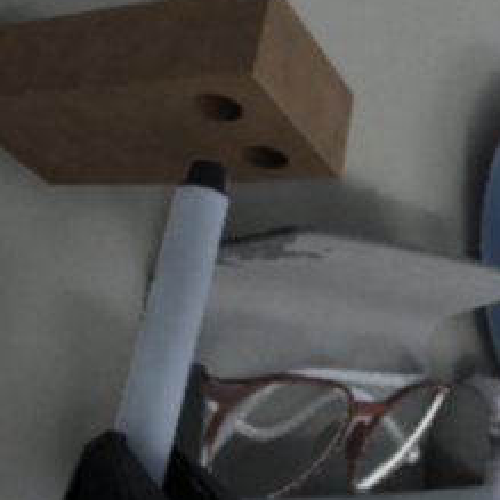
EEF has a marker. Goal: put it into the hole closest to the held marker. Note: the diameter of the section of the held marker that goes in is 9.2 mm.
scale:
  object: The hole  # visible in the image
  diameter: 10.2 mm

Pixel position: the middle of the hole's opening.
[216, 107]
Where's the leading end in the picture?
[209, 166]
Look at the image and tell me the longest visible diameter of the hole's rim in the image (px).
54 px
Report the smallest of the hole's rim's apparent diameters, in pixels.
25 px
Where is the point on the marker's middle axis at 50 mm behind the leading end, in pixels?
[142, 442]
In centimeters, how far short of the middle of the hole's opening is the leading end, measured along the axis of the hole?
1.3 cm
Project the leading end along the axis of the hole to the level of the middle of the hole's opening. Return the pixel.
[224, 104]
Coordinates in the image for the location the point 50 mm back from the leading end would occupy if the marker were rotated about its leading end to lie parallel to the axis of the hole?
[141, 441]
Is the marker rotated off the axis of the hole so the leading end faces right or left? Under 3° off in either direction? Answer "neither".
neither
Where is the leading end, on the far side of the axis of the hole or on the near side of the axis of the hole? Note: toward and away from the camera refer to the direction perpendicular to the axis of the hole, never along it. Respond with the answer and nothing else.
near side
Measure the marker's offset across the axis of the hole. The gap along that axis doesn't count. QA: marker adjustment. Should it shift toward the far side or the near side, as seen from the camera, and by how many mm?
Far side, 2 mm
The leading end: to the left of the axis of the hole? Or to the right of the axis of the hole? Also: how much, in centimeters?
right, 0.1 cm
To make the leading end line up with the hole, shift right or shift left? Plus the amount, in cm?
left, 0.1 cm
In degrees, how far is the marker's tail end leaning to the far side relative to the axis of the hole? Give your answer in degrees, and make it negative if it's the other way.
1.2
